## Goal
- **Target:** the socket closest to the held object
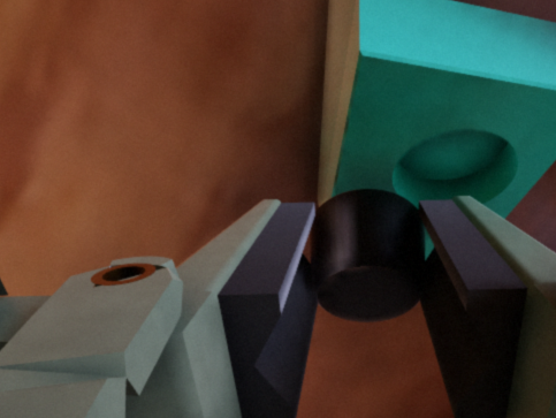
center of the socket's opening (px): [453, 176]
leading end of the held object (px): [367, 231]
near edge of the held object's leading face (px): [358, 187]
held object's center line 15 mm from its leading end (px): [368, 280]
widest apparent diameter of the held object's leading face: 116 px
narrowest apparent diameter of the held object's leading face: 79 px
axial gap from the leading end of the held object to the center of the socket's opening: 15.7 mm
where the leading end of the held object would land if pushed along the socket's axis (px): [366, 180]
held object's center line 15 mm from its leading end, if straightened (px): [367, 286]
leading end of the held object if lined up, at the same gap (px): [459, 227]

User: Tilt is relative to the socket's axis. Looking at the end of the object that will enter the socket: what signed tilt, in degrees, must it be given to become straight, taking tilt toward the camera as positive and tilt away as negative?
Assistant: 9°

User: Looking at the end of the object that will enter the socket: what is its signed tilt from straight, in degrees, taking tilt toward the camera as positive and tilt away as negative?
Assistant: -9°

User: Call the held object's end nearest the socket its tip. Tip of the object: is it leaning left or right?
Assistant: Left.
